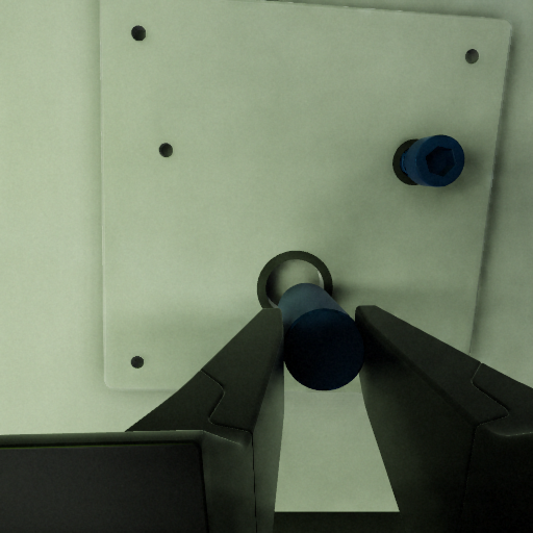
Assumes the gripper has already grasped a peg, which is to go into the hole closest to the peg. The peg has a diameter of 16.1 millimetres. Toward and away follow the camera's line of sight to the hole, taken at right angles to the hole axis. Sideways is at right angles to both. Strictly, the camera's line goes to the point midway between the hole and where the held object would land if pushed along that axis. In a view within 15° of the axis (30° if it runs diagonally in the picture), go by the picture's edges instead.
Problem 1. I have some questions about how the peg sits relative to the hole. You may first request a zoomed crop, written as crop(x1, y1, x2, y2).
crop(150, 230, 390, 470)
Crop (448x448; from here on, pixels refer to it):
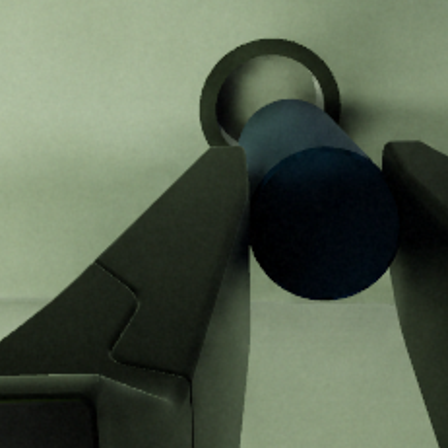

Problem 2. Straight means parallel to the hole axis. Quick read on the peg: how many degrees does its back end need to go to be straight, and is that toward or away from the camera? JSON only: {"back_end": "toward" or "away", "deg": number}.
{"back_end": "away", "deg": 8}

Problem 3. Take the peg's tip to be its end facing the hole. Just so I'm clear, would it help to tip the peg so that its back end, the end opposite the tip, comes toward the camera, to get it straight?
No

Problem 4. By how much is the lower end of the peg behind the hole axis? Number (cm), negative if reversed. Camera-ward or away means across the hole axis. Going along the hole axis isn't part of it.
0.66

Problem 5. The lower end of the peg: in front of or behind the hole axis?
Behind
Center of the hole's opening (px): (270, 109)
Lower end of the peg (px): (289, 150)
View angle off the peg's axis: 10 degrees
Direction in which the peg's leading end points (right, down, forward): [0.00, -0.07, 1.00]
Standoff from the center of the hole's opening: 0.25 cm
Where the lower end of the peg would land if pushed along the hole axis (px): (287, 145)
